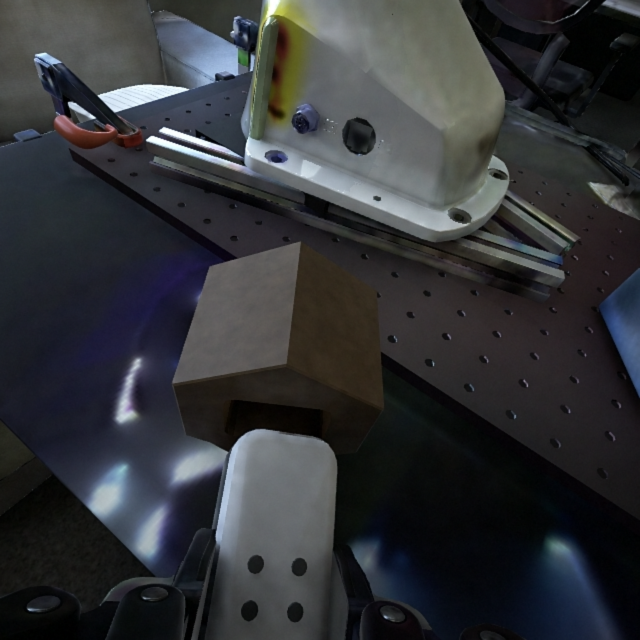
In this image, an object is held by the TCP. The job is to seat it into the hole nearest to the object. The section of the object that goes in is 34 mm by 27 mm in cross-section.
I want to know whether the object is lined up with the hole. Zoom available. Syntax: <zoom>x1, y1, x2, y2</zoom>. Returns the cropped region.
<zoom>70, 270, 410, 610</zoom>
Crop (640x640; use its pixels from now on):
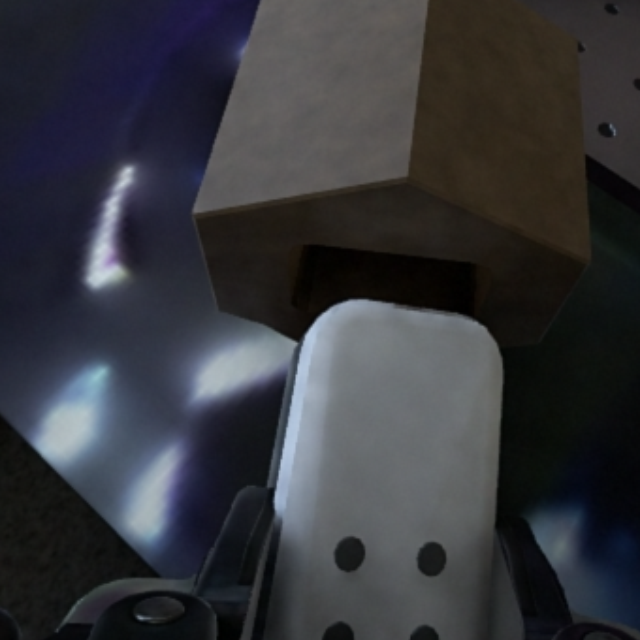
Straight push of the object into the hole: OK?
No. Tilt the object's tail end 11° towards the camera, pivoting on its leading end. Turn it 10° counterclockwise, as seen from its tail end. Shift the object 2.7 mm left and 6.3 mm away from the camera. Then push it straight in.
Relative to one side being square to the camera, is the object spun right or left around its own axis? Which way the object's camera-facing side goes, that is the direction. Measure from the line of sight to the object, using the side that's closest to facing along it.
right
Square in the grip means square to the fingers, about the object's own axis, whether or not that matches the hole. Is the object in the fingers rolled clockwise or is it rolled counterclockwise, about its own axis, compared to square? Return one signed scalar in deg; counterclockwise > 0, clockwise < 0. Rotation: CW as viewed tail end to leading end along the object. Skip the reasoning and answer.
-10
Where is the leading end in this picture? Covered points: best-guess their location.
(399, 316)
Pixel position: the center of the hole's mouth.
(387, 289)
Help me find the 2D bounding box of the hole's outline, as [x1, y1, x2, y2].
[286, 241, 498, 329]
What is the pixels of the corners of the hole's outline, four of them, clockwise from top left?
(286, 241), (498, 265), (471, 329), (291, 310)
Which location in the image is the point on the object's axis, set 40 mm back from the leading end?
(368, 578)
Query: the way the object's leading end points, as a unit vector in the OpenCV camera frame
[0.08, -0.88, 0.47]
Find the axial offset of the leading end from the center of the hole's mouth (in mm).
7.6 mm
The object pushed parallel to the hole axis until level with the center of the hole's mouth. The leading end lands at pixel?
(403, 277)
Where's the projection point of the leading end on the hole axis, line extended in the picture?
(383, 328)
